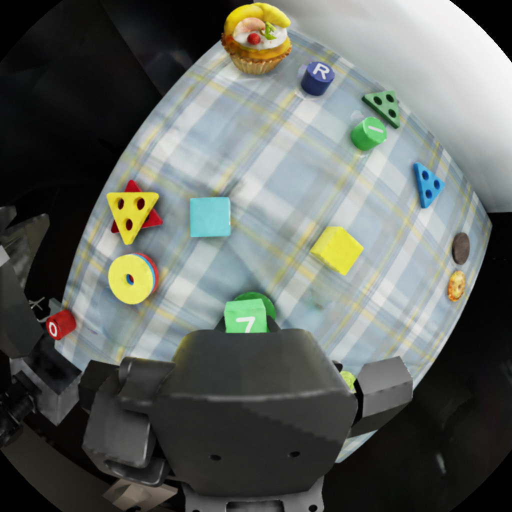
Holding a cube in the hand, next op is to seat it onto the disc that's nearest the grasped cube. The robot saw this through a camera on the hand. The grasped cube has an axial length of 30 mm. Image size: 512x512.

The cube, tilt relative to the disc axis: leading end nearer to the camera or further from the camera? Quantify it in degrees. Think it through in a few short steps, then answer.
Leading end at [245, 316]
30 mm back along its center line: [246, 329]
If it were straight, that would be at [246, 332]
The difference has a component of 2.8 px nearer to the camera
At about 1.21 px/mm, that's 2.8 / 1.21 = 2.3 mm
Its tail end leans asin(2.3 / 30) = 4° that way, so its leading end points further from the camera
Answer: further, 4°
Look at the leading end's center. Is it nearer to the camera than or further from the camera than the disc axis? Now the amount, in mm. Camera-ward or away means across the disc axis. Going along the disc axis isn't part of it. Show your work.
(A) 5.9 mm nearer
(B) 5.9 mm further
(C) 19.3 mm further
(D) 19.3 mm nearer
Leading end at [245, 316], disc at [252, 316]
Gap along the axis ≈ 12.4 mm
Pushed straight on, it lands at [245, 311]
Its miss has a component of 5.9 px nearer to the camera
Scale that way ≈ 1.0 px/mm
Offset = 5.9 / 1.0 = 5.9 mm
Answer: A
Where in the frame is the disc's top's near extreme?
[249, 294]
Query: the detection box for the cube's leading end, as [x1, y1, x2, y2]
[226, 298, 264, 334]
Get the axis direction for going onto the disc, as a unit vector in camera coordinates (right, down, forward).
[-0.07, -0.12, 0.99]
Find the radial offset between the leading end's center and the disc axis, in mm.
8.0 mm
